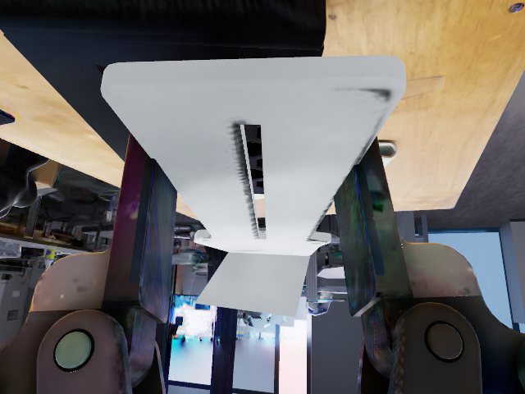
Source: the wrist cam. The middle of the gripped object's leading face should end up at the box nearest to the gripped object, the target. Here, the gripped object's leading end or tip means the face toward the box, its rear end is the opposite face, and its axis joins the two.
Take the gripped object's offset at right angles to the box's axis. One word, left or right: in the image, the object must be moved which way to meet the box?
left
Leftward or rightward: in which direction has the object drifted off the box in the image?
Rightward
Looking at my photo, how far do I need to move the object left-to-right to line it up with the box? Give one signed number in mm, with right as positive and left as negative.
-27.1 mm
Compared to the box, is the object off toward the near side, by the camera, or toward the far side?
Toward the near side, 14.9 mm.
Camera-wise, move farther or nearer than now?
Farther
